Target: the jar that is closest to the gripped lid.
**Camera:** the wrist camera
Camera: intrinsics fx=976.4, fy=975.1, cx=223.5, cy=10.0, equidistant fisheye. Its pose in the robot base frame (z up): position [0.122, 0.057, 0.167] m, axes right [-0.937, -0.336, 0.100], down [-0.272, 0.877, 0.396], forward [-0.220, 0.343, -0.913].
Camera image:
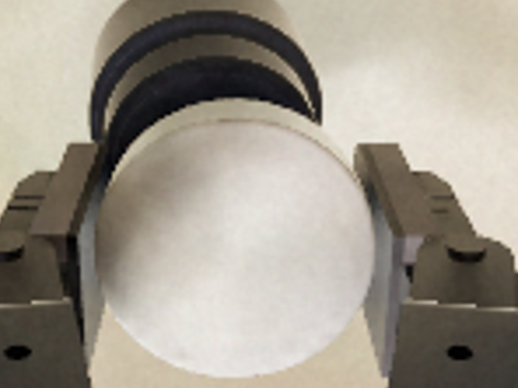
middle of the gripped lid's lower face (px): (234, 225)
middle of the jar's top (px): (213, 159)
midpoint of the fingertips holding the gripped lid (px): (233, 211)
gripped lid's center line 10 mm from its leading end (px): (235, 249)
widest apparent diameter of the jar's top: 215 px
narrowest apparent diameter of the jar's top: 179 px
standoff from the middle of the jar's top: 9.7 mm
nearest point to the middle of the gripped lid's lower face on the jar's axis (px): (219, 194)
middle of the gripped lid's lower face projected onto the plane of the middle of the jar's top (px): (227, 190)
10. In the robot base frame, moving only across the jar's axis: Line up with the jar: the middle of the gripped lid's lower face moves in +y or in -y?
-y
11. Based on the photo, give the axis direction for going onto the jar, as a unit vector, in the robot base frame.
[0.00, 0.00, -1.00]
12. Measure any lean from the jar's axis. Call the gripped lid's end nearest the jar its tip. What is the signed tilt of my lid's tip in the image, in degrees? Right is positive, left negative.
3°
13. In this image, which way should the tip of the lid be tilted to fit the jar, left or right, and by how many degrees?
Left, 3 degrees
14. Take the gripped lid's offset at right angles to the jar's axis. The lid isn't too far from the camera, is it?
Yes, it is.
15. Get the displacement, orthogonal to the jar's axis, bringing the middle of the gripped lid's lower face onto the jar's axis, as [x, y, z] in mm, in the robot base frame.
[4.1, -4.8, 0.0]
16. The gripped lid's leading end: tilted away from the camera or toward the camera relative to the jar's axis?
away
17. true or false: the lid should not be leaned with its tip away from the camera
true
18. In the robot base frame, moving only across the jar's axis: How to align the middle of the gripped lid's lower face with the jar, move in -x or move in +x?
+x
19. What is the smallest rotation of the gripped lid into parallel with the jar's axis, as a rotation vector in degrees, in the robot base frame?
[-13, -11, 0]
